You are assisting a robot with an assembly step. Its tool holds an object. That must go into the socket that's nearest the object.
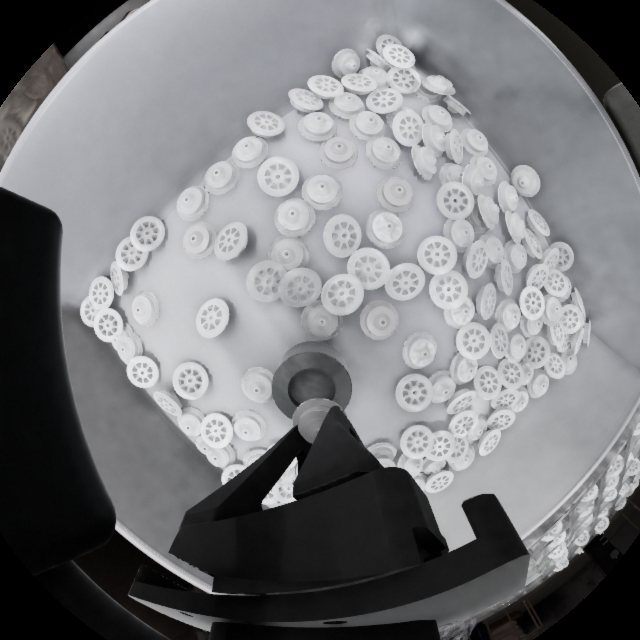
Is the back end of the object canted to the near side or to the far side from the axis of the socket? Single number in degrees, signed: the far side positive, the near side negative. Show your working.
If it were straight, the object would be seen about 30° from end-on
It's seen about 33° from end-on
Its back end leans 33 - 30 = 3° to the far side, so its leading end points to the near side
So: 3

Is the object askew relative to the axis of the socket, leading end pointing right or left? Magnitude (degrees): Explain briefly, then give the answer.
Leading end at (319, 420)
10 mm back along its center line: (319, 431)
If it were straight, that would be at (320, 431)
The difference has a component of 1.0 px left
At about 2.07 px/mm, that's 1.0 / 2.07 = 0.5 mm
Its back end leans asin(0.5 / 10) = 3° that way, so its leading end points right
So: right, 3°

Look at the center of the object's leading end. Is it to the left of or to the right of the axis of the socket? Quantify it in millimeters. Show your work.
Leading end at (319, 420), socket at (311, 390)
Gap along the axis ≈ 30.1 mm
Pushed straight in, it lands at (319, 396)
Its miss has a component of 8.1 px right
Scale that way ≈ 1.62 px/mm
Offset = 8.1 / 1.62 = 5.0 mm
So: right, 5.0 mm

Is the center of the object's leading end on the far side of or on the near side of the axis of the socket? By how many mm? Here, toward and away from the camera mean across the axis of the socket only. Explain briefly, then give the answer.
Leading end at (319, 420), socket at (311, 390)
Gap along the axis ≈ 30.1 mm
Pushed straight in, it lands at (319, 396)
Its miss has a component of 5.8 px to the far side
Scale that way ≈ 1.45 px/mm
Offset = 5.8 / 1.45 = 4.0 mm
So: far side, 4.0 mm

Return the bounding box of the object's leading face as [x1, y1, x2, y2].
[292, 397, 347, 442]

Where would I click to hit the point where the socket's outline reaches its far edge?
(311, 411)

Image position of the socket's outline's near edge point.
(312, 368)

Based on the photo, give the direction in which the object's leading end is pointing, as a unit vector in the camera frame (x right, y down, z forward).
[0.04, -0.19, 0.98]
